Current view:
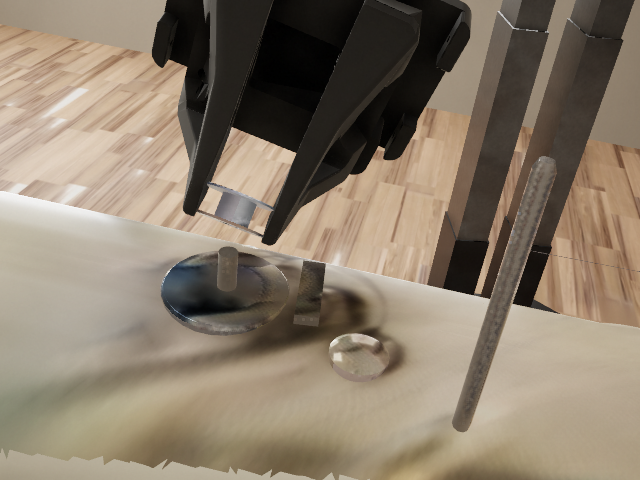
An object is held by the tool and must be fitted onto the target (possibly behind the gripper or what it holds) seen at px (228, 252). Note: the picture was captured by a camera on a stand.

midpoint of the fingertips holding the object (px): (233, 214)
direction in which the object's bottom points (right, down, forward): [-0.36, 0.93, -0.05]
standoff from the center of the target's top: 9 mm
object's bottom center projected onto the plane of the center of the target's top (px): (228, 250)
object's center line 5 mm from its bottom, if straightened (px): (230, 209)
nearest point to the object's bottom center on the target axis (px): (229, 226)

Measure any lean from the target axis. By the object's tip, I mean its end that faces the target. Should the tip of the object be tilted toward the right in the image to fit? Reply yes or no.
yes

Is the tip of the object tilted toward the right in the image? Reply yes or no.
no

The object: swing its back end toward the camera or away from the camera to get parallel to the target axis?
toward

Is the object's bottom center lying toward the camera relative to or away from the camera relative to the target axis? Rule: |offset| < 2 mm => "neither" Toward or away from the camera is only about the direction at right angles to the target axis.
neither
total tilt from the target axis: 39°
